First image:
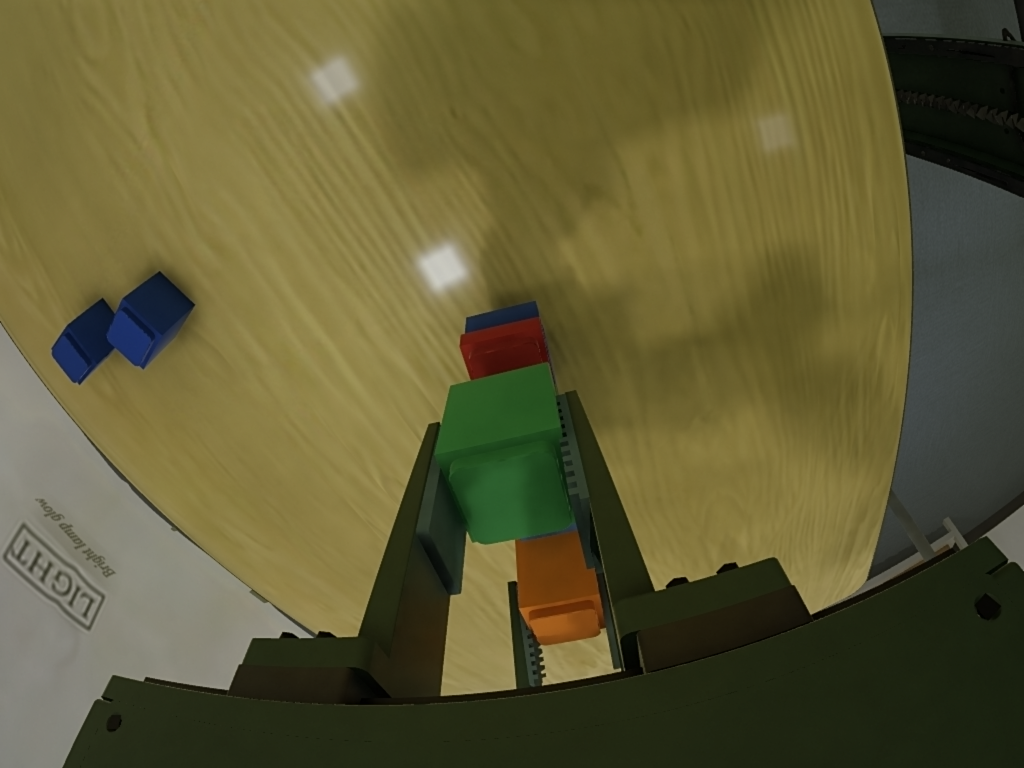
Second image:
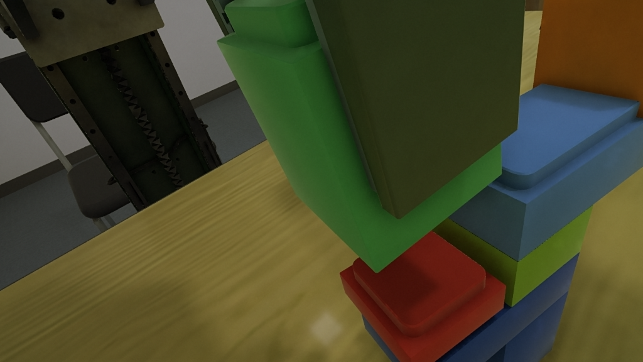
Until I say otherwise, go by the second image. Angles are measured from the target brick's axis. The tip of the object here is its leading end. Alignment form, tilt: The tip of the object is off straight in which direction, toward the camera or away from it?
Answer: The tip is off straight by 4° away from the camera.

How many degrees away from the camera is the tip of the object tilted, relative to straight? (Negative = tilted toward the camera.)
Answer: 4°

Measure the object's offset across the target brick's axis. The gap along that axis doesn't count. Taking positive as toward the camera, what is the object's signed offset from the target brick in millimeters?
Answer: +2 mm

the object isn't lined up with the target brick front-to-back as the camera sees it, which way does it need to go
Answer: back, away from the camera

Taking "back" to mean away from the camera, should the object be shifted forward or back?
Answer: back

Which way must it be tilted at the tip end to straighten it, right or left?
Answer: left

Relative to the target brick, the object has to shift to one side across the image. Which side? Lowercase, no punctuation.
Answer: right

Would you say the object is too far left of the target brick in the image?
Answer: Yes
